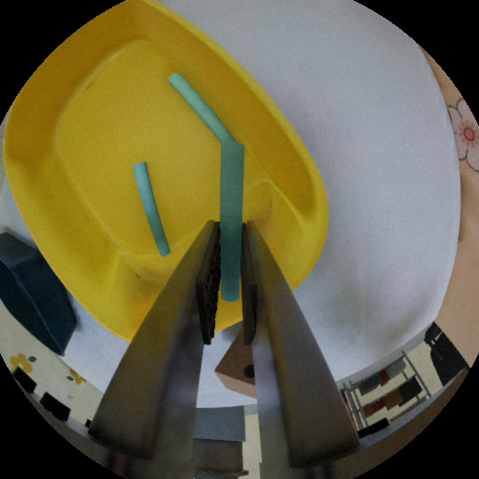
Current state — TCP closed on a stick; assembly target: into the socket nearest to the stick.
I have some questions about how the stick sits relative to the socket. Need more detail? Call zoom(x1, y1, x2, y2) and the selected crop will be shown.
zoom(130, 210, 330, 410)
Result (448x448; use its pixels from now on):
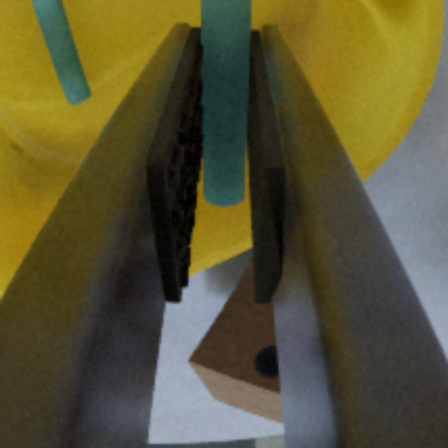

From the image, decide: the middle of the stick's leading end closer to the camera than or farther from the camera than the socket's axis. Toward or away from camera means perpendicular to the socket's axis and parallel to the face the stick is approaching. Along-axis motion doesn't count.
Farther

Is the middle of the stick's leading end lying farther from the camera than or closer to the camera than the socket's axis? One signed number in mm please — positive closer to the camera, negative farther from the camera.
-5

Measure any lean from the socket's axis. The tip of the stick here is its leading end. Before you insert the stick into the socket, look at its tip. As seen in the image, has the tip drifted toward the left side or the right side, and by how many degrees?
The left side, 15 degrees

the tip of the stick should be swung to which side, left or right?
right

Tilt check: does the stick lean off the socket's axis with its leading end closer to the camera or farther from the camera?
Closer

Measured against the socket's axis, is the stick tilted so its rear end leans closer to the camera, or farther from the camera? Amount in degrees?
Farther, 9°

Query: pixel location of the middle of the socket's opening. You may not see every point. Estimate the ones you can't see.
[273, 361]

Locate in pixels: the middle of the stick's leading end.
[223, 197]

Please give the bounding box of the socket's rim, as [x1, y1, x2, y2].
[257, 348, 289, 374]

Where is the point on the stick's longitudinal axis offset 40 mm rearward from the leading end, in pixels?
[226, 16]

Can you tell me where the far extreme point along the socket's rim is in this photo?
[269, 349]

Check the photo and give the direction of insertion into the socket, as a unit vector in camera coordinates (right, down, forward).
[0.19, 0.91, 0.36]

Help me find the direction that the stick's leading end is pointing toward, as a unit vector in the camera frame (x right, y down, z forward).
[-0.02, 0.98, 0.18]

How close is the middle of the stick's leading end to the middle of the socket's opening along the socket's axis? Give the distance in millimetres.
72 mm

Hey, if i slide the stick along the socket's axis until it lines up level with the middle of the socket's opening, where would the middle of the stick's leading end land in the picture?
[272, 349]

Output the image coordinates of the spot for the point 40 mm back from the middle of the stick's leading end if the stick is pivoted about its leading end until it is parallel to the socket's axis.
[176, 27]

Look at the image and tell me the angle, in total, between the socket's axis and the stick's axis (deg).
17°
